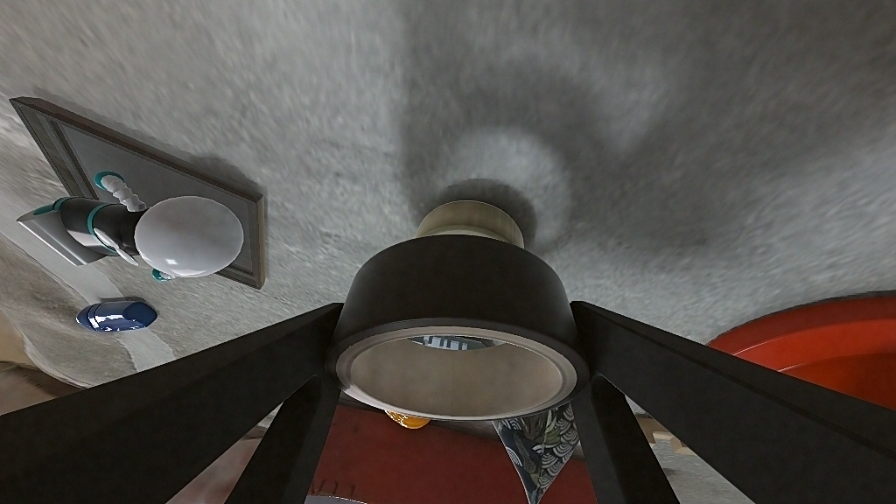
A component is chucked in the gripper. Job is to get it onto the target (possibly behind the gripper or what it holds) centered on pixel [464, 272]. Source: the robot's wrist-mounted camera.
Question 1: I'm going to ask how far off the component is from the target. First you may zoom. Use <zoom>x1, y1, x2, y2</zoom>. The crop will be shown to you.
<zoom>240, 80, 580, 420</zoom>
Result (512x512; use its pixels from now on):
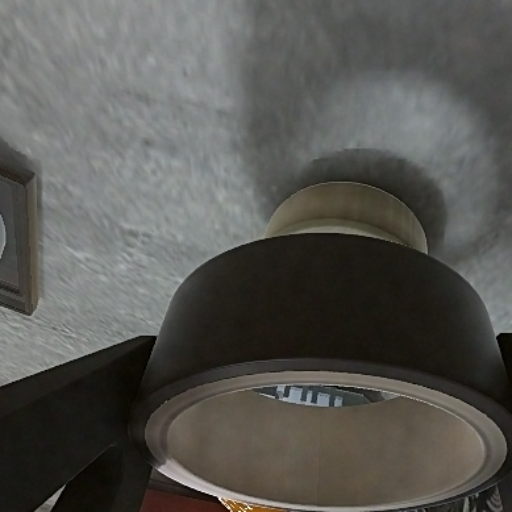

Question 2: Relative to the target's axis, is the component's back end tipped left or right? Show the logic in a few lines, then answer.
Leading end at (325,348)
10 mm back along its center line: (324,409)
If it were straight, that would be at (316,407)
The difference has a component of 7.5 px right
At about 7.19 px/mm, that's 7.5 / 7.19 = 1.0 mm
Its back end leans asin(1.0 / 10) = 6° that way, so its leading end points left
Answer: right

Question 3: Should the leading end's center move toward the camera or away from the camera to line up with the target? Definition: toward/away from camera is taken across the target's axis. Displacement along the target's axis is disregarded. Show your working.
Leading end at (325,348), target at (338,290)
Gap along the axis ≈ 14.0 mm
Pushed straight on, it lands at (335,283)
Its miss has a component of 6.6 px toward the camera
Scale that way ≈ 3.76 px/mm
Offset = 6.6 / 3.76 = 1.8 mm
Answer: away

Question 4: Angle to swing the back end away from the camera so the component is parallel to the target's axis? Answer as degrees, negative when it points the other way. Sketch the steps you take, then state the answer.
If it were straight, the component would be seen about 55° from end-on
It's seen about 57° from end-on
Its back end leans 57 - 55 = 2° away from the camera, so its leading end points toward the camera
Answer: -2

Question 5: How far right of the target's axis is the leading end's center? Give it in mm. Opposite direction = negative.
-0.7
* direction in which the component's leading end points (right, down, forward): [0.05, -0.71, 0.71]
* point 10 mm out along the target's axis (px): (332,334)
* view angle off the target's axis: 47°
